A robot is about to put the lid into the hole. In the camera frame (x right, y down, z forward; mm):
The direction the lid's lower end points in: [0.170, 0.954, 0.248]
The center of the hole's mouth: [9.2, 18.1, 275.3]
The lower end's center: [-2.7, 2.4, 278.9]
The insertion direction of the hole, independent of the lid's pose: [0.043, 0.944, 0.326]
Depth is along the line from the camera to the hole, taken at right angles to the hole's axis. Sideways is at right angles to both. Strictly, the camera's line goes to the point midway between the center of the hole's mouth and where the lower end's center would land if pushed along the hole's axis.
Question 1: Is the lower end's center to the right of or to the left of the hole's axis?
Left
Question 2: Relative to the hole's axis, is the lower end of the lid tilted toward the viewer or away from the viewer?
Toward
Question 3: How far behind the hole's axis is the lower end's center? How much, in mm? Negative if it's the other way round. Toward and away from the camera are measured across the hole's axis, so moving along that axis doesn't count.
8.5
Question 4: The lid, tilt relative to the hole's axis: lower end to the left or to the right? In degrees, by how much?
Right, 7°
